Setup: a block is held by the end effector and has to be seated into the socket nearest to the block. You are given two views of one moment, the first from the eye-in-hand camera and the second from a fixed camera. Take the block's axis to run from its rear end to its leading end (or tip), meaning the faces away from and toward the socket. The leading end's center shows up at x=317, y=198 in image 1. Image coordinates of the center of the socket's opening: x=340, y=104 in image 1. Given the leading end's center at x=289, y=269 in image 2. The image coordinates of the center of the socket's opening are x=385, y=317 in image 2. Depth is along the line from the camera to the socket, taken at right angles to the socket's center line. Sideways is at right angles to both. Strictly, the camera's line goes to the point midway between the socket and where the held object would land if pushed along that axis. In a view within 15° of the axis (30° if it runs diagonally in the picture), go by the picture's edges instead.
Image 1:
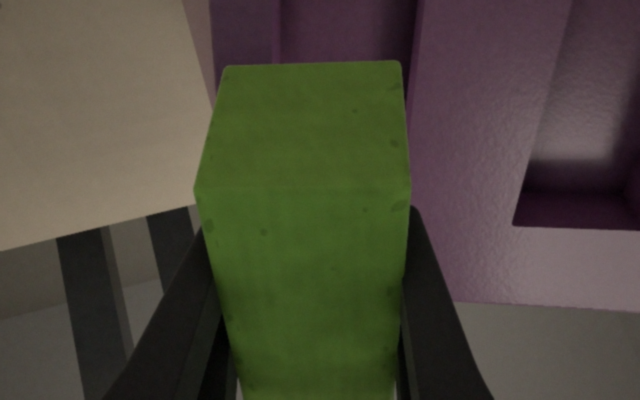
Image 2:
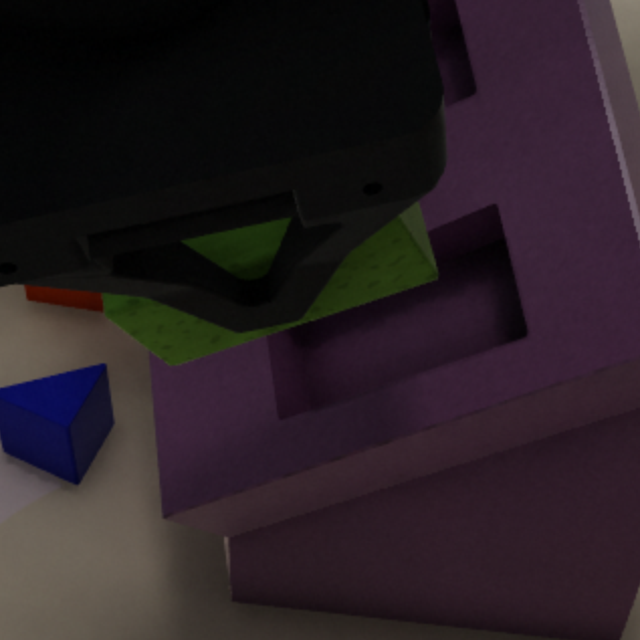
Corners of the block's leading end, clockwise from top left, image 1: x=216, y=60, x=401, y=57, x=388, y=295, x=260, y=294
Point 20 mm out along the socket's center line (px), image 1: x=337, y=145
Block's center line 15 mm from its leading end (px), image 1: x=313, y=261
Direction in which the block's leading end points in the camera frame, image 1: [0.04, -0.72, 0.70]
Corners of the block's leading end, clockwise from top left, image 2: x=153, y=260, x=412, y=162, x=440, y=279, x=169, y=373
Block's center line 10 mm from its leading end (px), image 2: x=270, y=248
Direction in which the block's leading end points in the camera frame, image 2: [0.38, 0.33, 0.86]
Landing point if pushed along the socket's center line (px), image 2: x=385, y=328
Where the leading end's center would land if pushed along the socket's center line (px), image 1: x=328, y=102
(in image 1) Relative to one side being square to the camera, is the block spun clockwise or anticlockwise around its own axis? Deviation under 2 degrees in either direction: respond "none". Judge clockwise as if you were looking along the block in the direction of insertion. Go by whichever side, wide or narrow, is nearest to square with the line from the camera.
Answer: Anticlockwise
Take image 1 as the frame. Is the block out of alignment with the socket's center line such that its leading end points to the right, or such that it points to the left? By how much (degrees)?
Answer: 2.1 degrees left
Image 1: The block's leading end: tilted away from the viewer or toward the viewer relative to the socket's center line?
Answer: Toward
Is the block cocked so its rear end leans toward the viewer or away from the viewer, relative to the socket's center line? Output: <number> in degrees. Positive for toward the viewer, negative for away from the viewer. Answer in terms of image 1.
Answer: -11.0
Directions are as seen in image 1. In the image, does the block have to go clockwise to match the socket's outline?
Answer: Yes.
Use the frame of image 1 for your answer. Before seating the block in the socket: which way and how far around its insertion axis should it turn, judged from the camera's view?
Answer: clockwise 3.3°
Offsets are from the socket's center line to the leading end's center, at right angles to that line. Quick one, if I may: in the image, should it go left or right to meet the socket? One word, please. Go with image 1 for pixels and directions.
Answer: right
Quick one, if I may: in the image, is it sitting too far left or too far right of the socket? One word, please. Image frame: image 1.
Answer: left
